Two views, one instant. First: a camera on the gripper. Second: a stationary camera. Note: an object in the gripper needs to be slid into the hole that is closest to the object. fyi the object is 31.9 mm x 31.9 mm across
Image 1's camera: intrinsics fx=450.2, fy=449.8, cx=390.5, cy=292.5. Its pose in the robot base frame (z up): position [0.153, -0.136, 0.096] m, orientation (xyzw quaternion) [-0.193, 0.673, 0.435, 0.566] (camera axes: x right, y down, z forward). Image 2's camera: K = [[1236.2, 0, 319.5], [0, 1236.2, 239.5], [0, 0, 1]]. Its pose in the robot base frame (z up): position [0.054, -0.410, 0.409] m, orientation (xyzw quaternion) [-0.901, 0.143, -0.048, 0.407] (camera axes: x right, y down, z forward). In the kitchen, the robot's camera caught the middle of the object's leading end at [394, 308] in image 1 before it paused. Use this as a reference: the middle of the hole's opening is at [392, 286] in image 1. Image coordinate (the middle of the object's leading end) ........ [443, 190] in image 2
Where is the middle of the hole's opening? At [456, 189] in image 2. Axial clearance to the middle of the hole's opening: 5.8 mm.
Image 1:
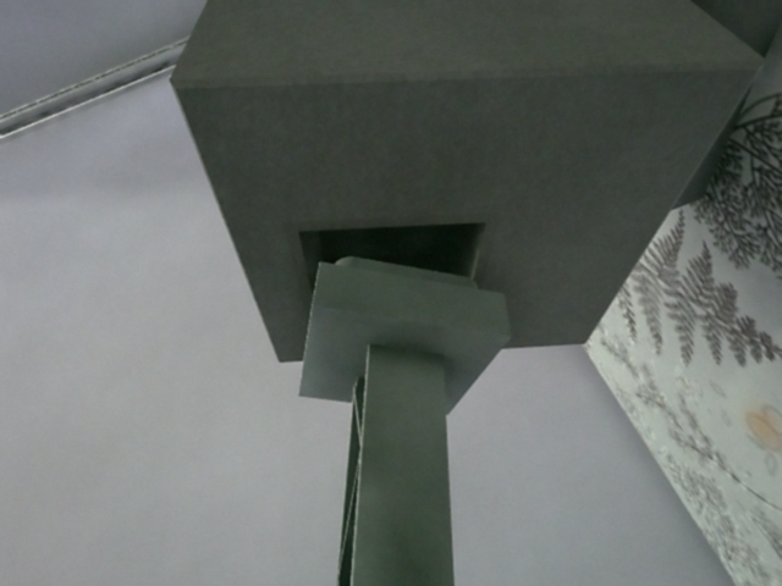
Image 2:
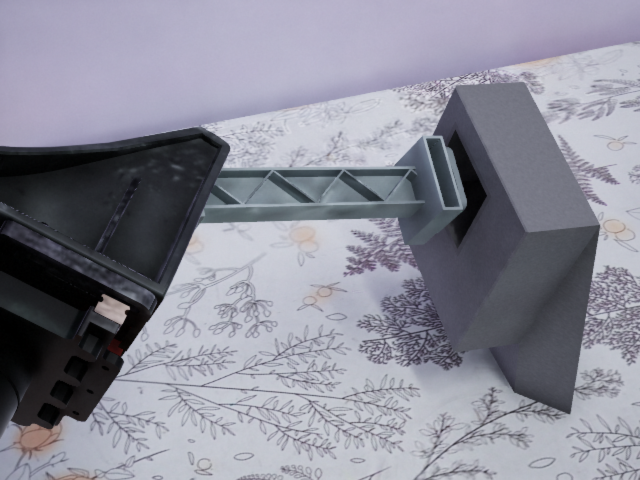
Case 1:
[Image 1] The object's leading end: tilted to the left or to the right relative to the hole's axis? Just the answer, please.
Right
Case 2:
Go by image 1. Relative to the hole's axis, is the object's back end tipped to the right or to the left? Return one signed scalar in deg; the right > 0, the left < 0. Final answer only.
-6
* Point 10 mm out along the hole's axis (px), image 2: [434, 191]
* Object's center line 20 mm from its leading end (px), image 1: [391, 401]
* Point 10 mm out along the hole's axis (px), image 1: [396, 326]
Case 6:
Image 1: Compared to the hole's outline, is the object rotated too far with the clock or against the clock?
with
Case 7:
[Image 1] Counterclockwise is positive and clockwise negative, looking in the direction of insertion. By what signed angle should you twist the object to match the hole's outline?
+13°
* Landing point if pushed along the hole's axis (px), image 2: [456, 189]
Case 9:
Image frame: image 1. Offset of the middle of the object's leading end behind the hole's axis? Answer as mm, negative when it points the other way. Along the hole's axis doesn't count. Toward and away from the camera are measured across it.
0.0
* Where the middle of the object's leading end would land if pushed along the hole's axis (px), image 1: [392, 286]
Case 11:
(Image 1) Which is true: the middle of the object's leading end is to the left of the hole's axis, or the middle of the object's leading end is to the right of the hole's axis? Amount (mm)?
Left, 0.1 mm
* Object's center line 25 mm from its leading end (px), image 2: [388, 191]
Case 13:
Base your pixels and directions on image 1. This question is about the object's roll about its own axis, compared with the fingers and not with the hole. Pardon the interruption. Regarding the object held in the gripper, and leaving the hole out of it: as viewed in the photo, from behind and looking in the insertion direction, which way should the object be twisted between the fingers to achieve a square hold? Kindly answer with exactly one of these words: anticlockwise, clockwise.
anticlockwise
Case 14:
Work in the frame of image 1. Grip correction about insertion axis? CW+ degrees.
-2°
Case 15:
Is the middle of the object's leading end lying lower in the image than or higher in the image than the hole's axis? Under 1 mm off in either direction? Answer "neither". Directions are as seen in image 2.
neither
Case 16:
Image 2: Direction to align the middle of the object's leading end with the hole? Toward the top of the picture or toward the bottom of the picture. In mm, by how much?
Down, 0.1 mm
